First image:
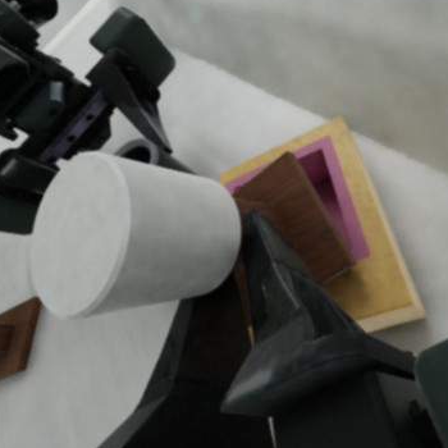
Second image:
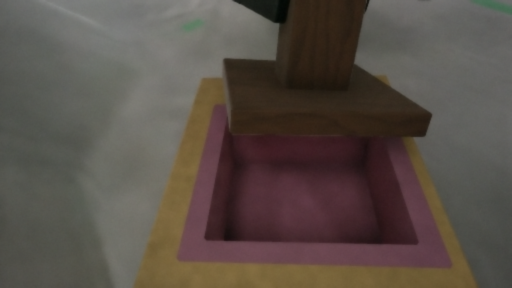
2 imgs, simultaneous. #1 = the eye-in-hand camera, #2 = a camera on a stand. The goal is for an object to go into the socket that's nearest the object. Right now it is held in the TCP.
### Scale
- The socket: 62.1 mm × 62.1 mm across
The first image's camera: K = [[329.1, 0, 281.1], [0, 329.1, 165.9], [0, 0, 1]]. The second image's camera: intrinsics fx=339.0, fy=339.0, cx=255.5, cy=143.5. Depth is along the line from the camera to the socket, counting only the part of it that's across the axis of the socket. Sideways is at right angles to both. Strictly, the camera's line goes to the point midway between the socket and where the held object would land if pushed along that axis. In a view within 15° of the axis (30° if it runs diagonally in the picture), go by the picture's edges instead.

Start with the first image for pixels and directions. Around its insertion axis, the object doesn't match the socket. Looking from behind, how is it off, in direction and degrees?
Counter-clockwise by 10°
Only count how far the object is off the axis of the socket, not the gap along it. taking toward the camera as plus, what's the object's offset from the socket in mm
+14.2 mm
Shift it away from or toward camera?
Away
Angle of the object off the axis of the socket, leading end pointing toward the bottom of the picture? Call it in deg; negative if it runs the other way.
-15
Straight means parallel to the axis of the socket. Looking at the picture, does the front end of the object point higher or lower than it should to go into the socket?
higher
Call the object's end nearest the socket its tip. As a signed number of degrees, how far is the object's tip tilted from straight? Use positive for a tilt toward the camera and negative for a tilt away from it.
-9°
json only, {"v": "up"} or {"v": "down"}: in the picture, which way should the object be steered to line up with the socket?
{"v": "up"}
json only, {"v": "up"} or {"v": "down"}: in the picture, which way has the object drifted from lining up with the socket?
{"v": "down"}
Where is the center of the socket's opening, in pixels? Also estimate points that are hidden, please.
(284, 213)
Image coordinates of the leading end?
(275, 237)
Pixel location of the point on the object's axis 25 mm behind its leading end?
(245, 236)
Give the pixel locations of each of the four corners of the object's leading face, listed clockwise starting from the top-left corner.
(211, 217), (294, 153), (358, 263), (254, 325)
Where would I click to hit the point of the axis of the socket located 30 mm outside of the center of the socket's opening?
(255, 190)
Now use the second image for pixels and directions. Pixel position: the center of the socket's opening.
(303, 165)
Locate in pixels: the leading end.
(306, 101)
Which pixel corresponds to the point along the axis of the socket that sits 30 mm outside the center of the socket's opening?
(308, 95)
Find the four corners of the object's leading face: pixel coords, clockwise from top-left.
(222, 76), (352, 80), (426, 138), (229, 135)
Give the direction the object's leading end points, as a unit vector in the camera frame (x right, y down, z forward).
[-0.07, 0.89, 0.45]
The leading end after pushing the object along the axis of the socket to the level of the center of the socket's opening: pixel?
(304, 131)
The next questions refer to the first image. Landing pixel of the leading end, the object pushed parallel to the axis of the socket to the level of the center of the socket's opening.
(288, 245)
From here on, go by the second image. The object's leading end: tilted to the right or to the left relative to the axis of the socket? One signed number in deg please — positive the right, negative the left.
-5
